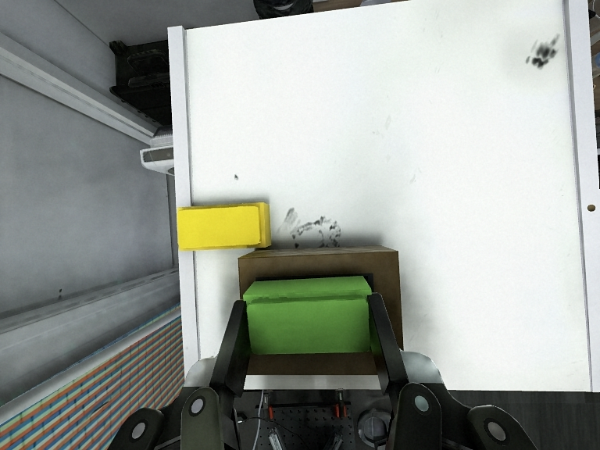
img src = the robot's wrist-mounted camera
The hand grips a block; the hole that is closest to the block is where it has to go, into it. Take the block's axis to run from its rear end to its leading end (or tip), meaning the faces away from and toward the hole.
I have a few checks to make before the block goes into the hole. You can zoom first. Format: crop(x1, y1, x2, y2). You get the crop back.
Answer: crop(240, 190, 460, 410)
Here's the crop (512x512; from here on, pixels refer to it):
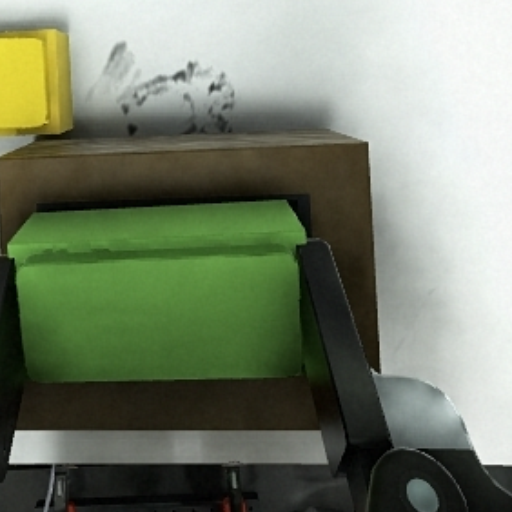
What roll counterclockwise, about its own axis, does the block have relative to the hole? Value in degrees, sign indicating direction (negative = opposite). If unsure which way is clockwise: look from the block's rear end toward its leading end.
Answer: 1
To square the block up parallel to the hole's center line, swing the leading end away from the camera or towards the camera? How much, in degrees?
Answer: 5° away
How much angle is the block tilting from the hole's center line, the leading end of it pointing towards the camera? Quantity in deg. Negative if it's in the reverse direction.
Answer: 5
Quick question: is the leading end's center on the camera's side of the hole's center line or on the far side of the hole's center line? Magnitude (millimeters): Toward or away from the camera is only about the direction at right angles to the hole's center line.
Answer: 0.6 mm to the camera's side
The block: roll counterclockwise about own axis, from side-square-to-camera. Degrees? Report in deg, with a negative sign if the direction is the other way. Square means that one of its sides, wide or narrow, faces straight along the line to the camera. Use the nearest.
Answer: 9
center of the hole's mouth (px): (173, 267)
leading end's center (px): (161, 267)
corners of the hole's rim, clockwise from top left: (47, 208), (297, 199), (304, 327), (54, 331)
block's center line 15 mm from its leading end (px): (158, 298)
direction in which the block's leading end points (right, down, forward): [0.08, -0.09, 0.99]
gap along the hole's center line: 2.4 mm
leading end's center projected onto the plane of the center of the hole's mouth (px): (161, 263)
